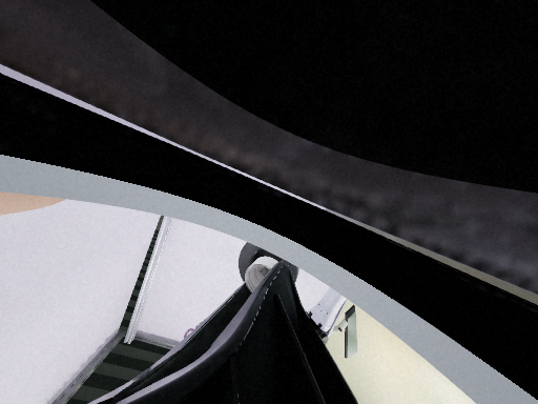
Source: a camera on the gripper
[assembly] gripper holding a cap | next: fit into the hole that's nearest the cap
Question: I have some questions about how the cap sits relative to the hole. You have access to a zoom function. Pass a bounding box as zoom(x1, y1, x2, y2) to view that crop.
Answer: zoom(210, 190, 320, 300)
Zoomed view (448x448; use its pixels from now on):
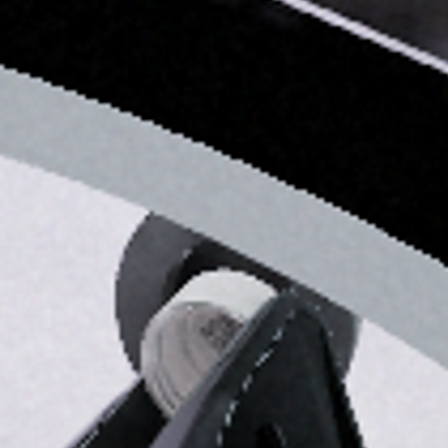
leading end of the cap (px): (237, 333)
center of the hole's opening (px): (227, 313)
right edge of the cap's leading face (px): (305, 344)
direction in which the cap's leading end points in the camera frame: [0.35, -0.18, 0.92]
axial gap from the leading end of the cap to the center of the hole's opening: 0.9 cm
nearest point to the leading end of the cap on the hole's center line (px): (214, 327)
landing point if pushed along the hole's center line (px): (249, 319)
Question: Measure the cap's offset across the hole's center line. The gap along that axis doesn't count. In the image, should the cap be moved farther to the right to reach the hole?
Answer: No
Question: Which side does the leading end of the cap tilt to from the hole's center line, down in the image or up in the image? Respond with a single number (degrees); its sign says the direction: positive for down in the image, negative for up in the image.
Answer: -12
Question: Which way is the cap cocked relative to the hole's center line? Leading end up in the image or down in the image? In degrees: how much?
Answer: up, 12°
